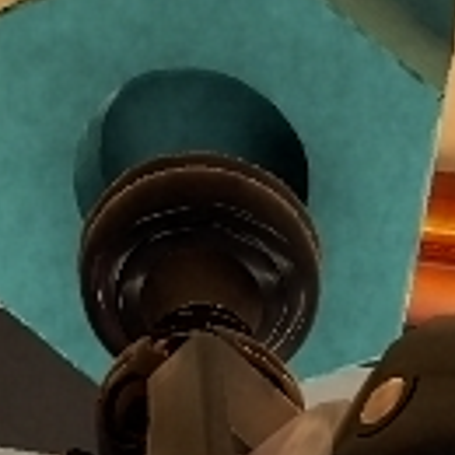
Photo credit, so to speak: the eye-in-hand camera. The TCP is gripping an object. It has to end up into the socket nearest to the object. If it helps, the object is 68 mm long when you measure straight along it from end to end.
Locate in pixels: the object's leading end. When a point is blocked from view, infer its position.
[199, 261]
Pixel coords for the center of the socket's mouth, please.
[189, 184]
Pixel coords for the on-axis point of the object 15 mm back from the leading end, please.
[199, 315]
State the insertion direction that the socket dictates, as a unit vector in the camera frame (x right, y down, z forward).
[0.23, -0.19, 0.95]
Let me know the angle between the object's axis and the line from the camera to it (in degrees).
23°
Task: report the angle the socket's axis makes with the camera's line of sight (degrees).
15°
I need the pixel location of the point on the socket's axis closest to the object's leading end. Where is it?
[168, 212]
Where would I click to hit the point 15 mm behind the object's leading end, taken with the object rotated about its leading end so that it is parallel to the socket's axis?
[177, 295]
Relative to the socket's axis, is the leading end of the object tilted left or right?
Left
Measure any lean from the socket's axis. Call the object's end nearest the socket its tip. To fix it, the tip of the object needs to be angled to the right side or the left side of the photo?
It needs to be angled to the right side.
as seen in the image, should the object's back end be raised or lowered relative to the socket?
it should be raised.
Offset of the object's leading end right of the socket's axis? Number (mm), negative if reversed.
3.7
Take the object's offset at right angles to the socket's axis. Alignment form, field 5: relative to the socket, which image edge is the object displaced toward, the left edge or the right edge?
Right edge
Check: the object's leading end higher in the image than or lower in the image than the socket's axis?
Lower
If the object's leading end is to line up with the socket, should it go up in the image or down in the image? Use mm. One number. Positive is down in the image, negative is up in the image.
-5.7
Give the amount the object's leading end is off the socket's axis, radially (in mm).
6.8 mm
